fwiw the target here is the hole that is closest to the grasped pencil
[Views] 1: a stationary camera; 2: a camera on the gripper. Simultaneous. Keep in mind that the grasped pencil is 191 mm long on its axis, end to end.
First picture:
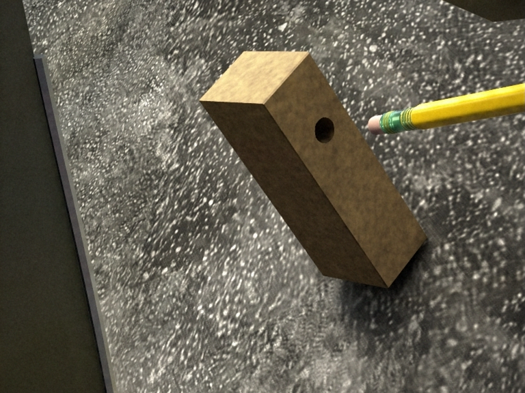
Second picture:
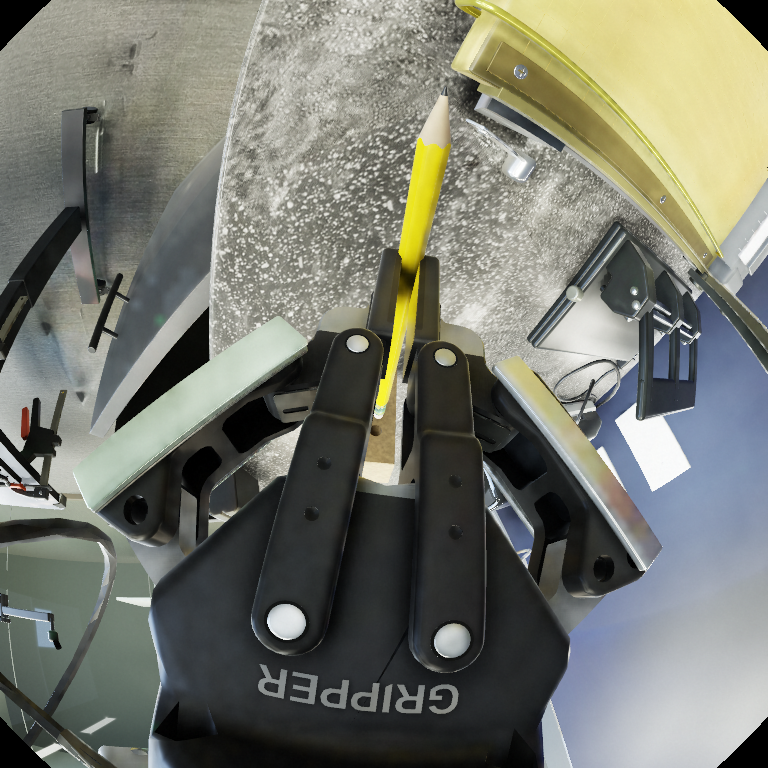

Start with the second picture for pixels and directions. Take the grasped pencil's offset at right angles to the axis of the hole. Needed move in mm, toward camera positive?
-3.1 mm

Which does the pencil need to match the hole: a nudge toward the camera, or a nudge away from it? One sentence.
It needs a nudge away from the camera.

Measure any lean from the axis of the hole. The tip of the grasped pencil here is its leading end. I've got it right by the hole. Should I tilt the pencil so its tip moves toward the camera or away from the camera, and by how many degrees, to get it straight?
Tip toward the camera, 11°
